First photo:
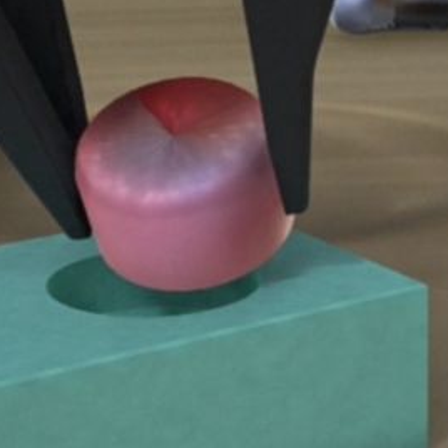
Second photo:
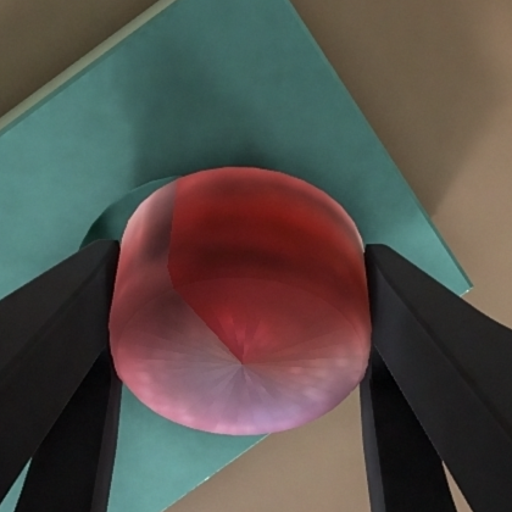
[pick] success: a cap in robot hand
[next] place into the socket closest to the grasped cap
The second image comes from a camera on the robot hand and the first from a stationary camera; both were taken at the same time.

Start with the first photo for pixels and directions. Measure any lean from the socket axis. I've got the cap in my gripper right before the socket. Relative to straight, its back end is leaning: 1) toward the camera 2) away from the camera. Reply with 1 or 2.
1
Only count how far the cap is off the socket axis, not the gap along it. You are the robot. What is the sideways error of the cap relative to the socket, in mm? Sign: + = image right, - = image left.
+7 mm
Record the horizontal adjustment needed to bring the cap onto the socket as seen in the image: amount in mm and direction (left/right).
7 mm left
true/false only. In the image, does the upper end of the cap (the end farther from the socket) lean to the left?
true
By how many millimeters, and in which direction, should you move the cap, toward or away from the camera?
6 mm toward the camera
